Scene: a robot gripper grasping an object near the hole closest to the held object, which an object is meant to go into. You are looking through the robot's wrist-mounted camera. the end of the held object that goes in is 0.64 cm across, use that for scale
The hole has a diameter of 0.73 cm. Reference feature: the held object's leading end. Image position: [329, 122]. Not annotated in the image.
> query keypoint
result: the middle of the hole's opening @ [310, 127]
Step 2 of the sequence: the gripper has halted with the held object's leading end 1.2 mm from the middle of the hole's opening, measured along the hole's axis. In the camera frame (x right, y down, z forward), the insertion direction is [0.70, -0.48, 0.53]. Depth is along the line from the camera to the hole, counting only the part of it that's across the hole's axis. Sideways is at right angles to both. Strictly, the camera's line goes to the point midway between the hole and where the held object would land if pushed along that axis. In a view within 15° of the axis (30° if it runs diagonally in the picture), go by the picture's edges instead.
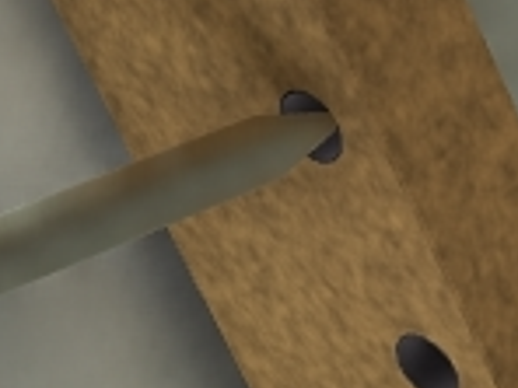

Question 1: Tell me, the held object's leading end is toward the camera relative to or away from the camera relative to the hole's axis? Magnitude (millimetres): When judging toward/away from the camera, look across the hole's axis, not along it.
toward, 4.6 mm
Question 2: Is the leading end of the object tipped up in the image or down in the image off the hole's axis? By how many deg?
down, 11 degrees
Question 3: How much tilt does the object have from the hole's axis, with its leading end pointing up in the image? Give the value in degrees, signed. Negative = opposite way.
-11
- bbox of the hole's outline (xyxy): [281, 93, 339, 160]
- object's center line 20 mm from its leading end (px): [159, 191]
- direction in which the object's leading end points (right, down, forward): [0.79, -0.31, 0.52]
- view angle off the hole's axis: 54 degrees
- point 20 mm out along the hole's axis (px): [165, 232]
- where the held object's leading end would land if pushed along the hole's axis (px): [338, 115]
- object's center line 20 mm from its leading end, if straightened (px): [181, 229]
